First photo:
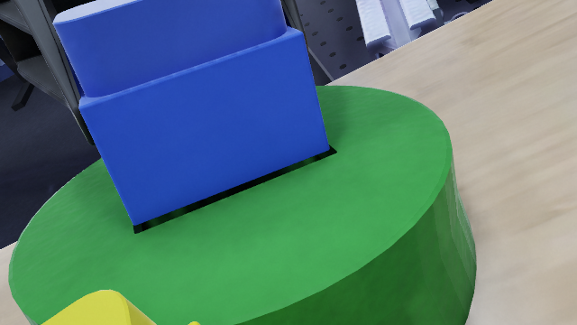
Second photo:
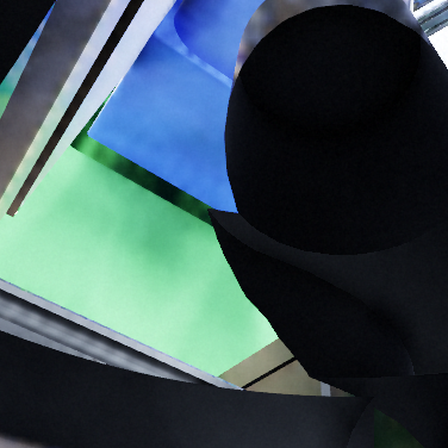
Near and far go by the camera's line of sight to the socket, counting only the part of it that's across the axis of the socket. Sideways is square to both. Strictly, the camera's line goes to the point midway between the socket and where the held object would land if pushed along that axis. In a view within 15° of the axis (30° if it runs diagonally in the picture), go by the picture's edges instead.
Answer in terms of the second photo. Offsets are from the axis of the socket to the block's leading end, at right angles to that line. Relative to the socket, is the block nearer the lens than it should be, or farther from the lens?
Farther
